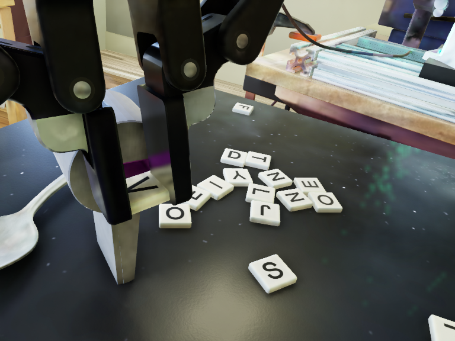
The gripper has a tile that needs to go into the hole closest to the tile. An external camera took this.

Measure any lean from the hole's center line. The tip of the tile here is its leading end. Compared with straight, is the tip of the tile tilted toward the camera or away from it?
The tip is tilted 8° away from the camera.
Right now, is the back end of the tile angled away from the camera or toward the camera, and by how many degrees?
Toward the camera, 8 degrees
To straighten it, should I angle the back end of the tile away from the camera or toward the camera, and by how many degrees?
Away from the camera, 8 degrees
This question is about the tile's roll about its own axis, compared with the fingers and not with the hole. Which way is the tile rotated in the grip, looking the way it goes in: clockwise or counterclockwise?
counterclockwise
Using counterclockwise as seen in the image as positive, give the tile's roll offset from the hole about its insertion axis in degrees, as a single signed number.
9
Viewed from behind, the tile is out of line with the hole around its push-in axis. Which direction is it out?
Counterclockwise
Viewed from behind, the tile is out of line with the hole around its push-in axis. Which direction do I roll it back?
Clockwise
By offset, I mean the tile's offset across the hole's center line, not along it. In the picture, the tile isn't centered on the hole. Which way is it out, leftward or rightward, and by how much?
Leftward, 0.7 mm
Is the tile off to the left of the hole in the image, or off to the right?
It's off to the left.
